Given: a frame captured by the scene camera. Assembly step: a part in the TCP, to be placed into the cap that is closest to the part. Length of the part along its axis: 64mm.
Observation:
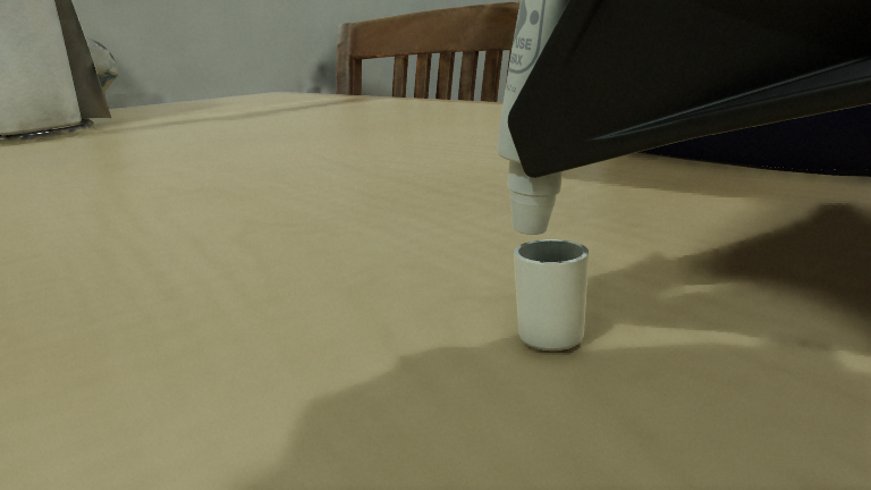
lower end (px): (529, 231)
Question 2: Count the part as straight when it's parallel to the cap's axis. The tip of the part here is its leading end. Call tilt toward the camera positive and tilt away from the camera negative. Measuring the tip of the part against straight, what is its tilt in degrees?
-1.9°
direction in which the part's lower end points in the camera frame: [-0.04, 0.93, 0.36]
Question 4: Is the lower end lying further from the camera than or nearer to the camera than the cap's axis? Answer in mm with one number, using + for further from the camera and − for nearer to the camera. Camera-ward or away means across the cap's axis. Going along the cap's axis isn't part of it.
+2
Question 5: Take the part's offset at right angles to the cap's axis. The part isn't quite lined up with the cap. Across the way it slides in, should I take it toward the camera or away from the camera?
toward
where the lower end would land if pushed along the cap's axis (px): (529, 248)
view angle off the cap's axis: 71.1°
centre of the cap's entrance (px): (550, 251)
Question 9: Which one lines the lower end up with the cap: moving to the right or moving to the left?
right
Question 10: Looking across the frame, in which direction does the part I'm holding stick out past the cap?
To the left.
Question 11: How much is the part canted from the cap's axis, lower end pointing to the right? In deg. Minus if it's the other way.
-6.4
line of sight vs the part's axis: 71.0°
